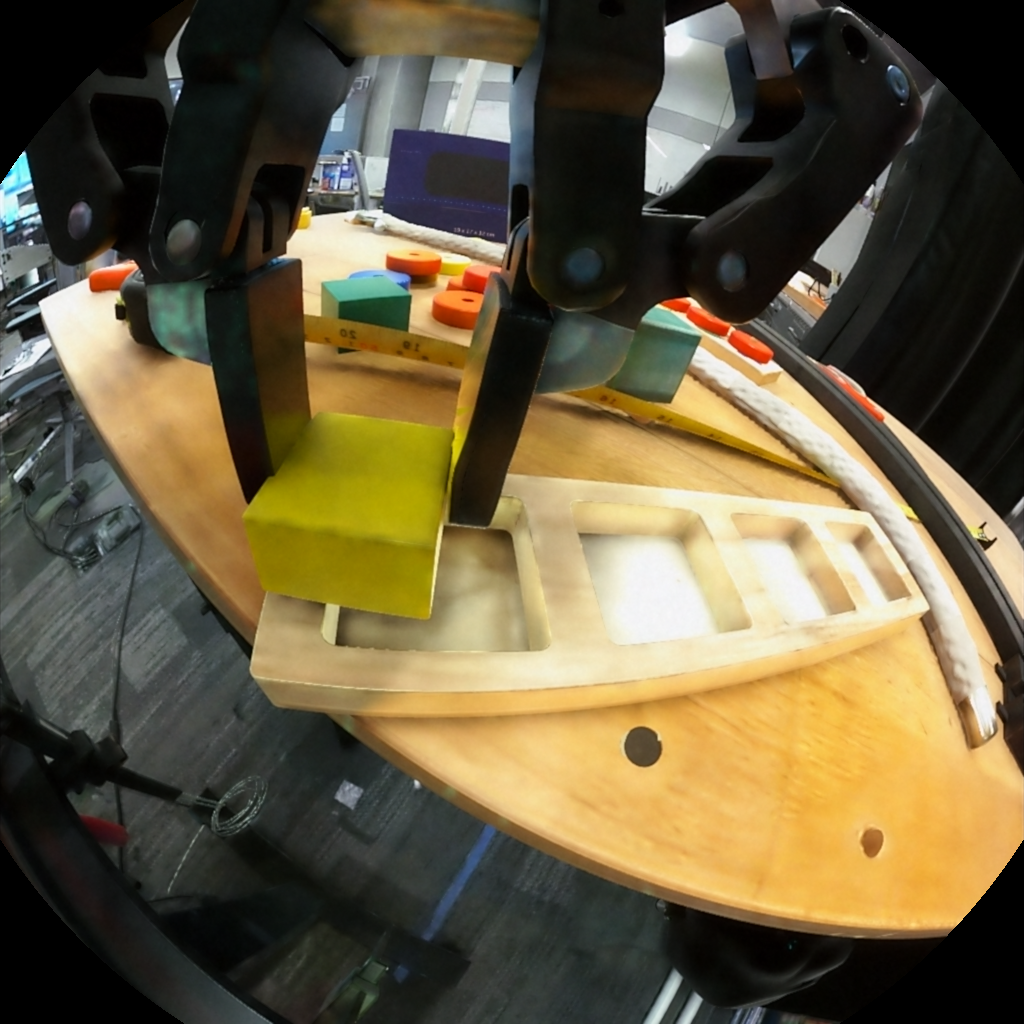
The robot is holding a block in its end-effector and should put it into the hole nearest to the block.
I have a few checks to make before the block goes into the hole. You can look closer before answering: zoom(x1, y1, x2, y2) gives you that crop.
zoom(70, 270, 680, 880)
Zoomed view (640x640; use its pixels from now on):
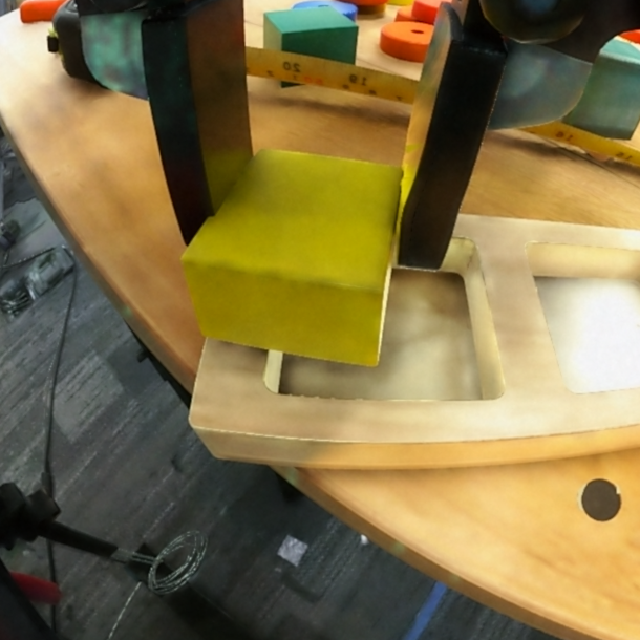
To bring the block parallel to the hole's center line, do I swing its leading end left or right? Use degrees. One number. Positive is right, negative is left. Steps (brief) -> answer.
Leading end at [308, 280]
10 mm back along its center line: [306, 235]
If it were straight, that would be at [305, 239]
The difference has a component of 0.4 px right
At about 6.2 px/mm, that's 0.4 / 6.2 = 0.1 mm
Its upper end leans asin(0.1 / 10) = 1° that way, so its leading end points left
Final answer: 1
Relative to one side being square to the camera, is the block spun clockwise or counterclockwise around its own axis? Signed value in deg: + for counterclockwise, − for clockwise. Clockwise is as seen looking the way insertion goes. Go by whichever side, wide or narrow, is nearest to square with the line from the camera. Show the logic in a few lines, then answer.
Across its leading end, its midline runs from [234, 269] to [388, 292]
Square to the camera, that would run from [230, 284] to [387, 277]
So it's rolled about 16° clockwise
Final answer: -16
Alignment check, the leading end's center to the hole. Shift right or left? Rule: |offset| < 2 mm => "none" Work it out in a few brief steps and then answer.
Leading end at [308, 280], hole at [385, 304]
Gap along the axis ≈ 4.6 mm
Pushed straight in, it lands at [310, 297]
Its miss has a component of 75.4 px left
Scale that way ≈ 5.48 px/mm
Offset = 75.4 / 5.48 = 13.8 mm
Final answer: right
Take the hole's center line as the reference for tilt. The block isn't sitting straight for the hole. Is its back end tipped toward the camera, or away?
Away
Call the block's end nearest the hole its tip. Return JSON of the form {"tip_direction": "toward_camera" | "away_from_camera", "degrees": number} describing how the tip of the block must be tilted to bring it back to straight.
{"tip_direction": "away_from_camera", "degrees": 6}
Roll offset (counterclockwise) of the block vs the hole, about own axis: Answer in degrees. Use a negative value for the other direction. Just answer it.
-7
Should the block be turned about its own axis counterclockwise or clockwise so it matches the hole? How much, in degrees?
counterclockwise, 7°
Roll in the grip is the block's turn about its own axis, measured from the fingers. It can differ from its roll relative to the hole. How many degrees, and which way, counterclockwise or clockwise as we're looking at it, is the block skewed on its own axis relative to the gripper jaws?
6 degrees clockwise
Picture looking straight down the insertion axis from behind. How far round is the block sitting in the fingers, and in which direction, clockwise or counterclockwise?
6° clockwise
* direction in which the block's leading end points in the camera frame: [-0.20, 0.76, 0.62]
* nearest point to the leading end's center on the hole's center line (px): [387, 288]
